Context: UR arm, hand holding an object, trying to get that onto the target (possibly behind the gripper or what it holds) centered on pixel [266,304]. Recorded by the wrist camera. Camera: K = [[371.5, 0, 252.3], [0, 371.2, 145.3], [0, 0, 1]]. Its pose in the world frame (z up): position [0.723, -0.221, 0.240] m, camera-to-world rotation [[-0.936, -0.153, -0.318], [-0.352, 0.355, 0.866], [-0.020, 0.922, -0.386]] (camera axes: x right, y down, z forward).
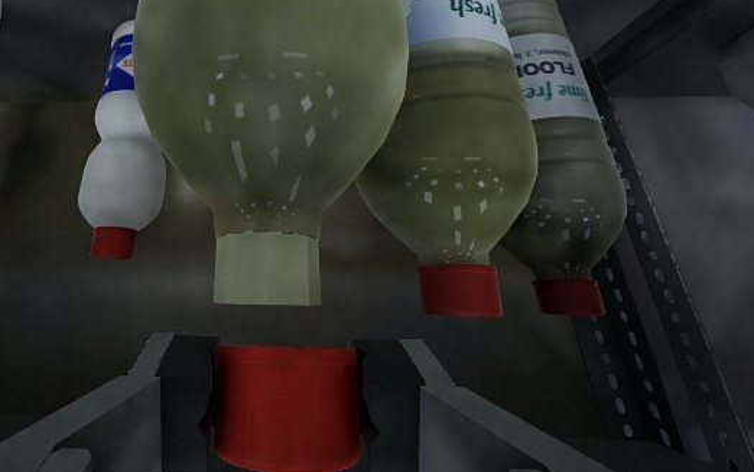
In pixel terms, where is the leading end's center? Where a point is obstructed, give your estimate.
x=284, y=346

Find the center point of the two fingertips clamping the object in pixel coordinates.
x=284, y=363

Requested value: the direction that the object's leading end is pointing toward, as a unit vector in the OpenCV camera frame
[0.02, -0.88, 0.47]

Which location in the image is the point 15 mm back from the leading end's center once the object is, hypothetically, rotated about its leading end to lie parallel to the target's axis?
x=285, y=428

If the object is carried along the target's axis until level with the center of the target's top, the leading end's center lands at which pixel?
x=284, y=304

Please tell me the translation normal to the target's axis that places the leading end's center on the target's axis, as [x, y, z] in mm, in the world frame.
[3.2, 3.3, 0.0]

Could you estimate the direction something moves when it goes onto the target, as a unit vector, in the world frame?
[0.00, 0.00, -1.00]

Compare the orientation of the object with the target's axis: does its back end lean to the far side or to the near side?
Near side

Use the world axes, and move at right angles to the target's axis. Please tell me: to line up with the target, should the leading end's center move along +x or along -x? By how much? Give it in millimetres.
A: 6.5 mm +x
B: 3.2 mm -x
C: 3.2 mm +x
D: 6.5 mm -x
C
